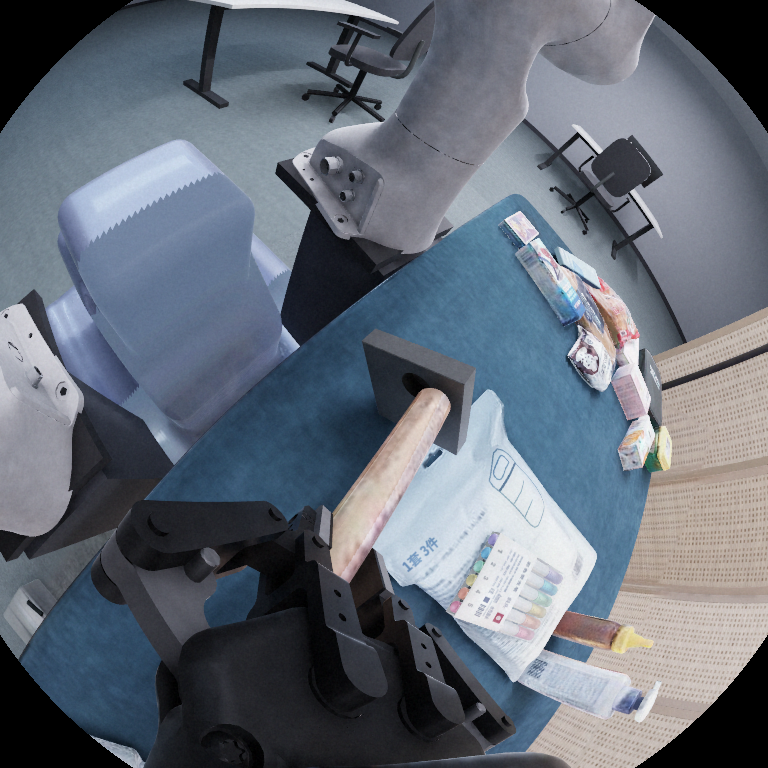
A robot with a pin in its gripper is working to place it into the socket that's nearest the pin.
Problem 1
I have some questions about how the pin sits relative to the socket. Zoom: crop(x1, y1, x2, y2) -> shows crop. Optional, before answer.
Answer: crop(350, 330, 520, 500)
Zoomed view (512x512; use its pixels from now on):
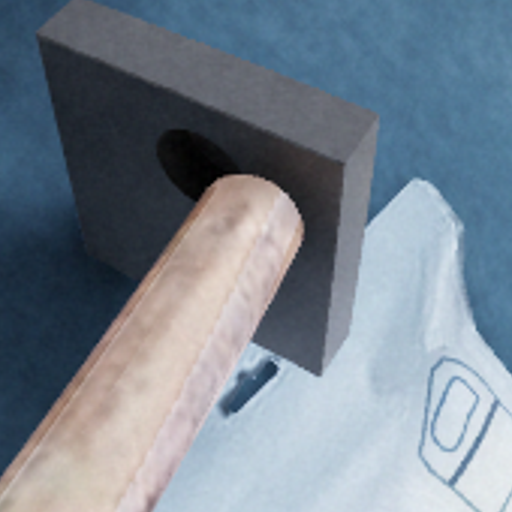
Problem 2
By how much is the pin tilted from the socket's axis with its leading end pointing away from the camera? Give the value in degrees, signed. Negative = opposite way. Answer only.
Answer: 16
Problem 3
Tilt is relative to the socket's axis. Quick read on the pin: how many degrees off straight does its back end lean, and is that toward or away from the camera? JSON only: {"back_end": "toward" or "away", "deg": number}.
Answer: {"back_end": "toward", "deg": 16}
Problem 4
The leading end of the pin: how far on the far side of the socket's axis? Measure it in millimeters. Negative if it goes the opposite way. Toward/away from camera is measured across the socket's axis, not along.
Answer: -10.2
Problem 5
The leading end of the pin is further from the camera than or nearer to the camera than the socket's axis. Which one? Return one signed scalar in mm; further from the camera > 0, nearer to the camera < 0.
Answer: -10.2
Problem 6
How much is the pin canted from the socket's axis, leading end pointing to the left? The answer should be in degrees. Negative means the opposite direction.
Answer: 4
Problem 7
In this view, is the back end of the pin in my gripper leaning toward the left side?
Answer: No
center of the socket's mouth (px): (201, 171)
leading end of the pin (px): (254, 215)
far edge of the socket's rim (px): (184, 194)
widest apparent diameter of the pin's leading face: 104 px
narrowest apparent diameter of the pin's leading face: 78 px
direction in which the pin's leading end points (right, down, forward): [0.46, -0.53, 0.71]
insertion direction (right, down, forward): [0.60, -0.64, 0.48]
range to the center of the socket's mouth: 23.5 cm
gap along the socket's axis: 6.4 mm
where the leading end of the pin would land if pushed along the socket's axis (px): (268, 197)
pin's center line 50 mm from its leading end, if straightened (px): (128, 374)
